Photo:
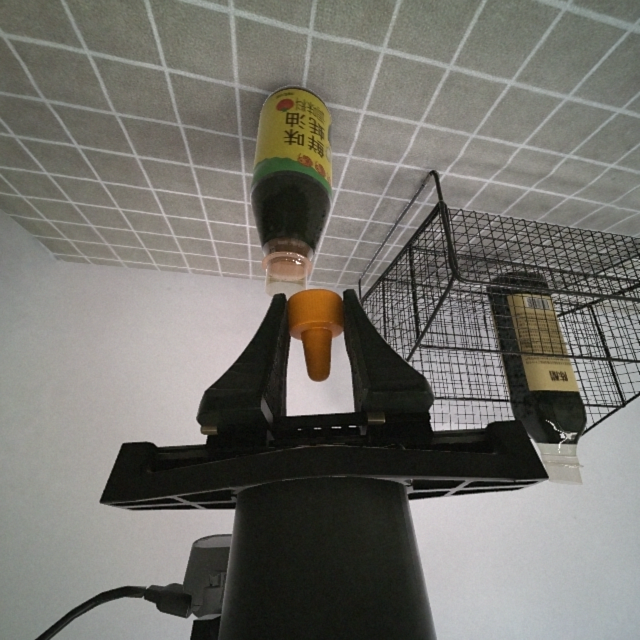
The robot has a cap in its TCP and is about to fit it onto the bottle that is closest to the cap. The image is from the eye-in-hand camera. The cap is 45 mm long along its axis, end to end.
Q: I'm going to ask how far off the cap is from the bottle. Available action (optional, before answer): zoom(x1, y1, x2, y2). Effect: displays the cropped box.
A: zoom(210, 160, 450, 400)
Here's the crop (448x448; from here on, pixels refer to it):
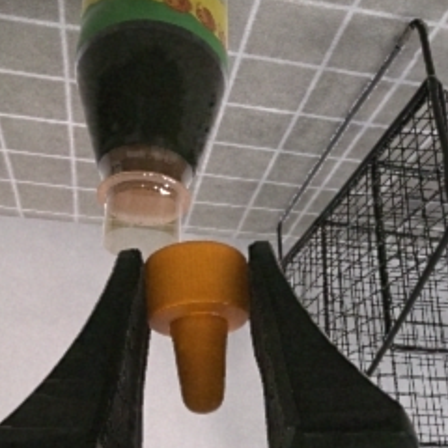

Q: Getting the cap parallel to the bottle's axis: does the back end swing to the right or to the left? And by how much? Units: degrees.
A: Left, 4°

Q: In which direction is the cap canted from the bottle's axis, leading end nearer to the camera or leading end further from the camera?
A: Further

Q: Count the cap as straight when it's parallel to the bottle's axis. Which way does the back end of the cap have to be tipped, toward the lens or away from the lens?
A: Away from the lens

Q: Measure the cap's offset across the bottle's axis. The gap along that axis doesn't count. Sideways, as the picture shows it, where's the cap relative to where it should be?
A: Too far right

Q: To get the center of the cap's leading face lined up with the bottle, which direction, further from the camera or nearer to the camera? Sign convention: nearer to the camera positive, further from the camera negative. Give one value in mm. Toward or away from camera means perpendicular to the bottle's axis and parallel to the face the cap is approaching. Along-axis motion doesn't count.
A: -10

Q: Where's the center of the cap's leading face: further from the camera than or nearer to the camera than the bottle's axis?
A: Nearer
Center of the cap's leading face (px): [195, 266]
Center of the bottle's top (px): [143, 207]
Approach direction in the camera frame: [0.02, -0.94, 0.35]
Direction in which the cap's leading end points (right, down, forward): [-0.06, -0.91, 0.41]
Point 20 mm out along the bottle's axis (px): [140, 261]
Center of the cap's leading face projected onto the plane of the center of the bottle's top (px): [197, 194]
